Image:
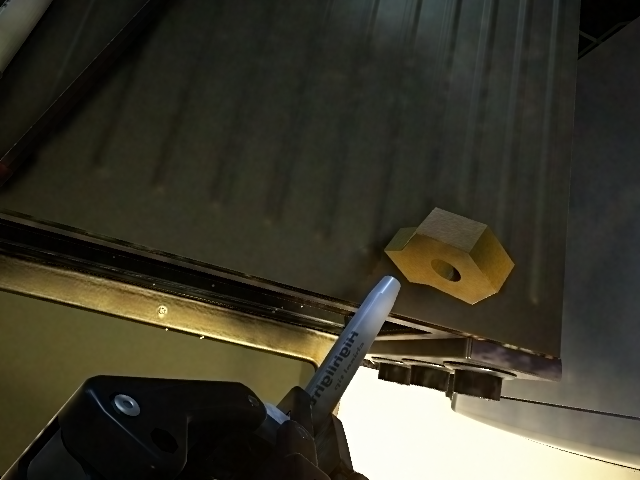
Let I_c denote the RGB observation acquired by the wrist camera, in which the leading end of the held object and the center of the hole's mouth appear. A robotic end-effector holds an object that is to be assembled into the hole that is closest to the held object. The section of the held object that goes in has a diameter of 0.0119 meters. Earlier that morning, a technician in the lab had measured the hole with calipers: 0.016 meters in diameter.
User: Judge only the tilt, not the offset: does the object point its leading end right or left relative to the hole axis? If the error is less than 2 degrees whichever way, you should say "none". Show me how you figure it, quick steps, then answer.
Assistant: Leading end at (392, 282)
50 mm back along its center line: (339, 366)
If it were straight, that would be at (330, 366)
The difference has a component of 8.2 px right
At about 2.36 px/mm, that's 8.2 / 2.36 = 3.5 mm
Its tail end leans asin(3.5 / 50) = 4° that way, so its leading end points left
Final answer: Left
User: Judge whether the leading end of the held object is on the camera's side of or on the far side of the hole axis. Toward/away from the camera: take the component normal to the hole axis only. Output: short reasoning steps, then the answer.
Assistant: Leading end at (392, 282), hole at (445, 270)
Gap along the axis ≈ 19.8 mm
Pushed straight in, it lands at (414, 252)
Its miss has a component of 2.5 px away from the camera
Scale that way ≈ 0.93 px/mm
Offset = 2.5 / 0.93 = 2.7 mm
Final answer: Far side
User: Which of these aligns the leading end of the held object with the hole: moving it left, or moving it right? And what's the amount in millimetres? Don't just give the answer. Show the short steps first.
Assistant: Leading end at (392, 282), hole at (445, 270)
Gap along the axis ≈ 19.8 mm
Pushed straight in, it lands at (414, 252)
Its miss has a component of 36.3 px left
Scale that way ≈ 2.1 px/mm
Offset = 36.3 / 2.1 = 17.3 mm
Final answer: Right, 17.3 mm
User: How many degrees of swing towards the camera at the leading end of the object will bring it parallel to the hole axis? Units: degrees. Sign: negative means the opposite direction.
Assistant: 11
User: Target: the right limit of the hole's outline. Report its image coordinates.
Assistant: (460, 280)
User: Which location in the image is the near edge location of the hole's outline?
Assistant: (450, 264)
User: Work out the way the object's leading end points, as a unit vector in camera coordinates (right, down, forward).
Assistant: [0.53, -0.66, 0.53]
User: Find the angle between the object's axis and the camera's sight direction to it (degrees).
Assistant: 57 degrees
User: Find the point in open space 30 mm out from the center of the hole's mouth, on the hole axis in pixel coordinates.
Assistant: (412, 318)
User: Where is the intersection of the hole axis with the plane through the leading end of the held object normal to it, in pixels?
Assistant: (424, 301)
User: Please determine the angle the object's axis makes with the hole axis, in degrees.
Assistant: 11 degrees
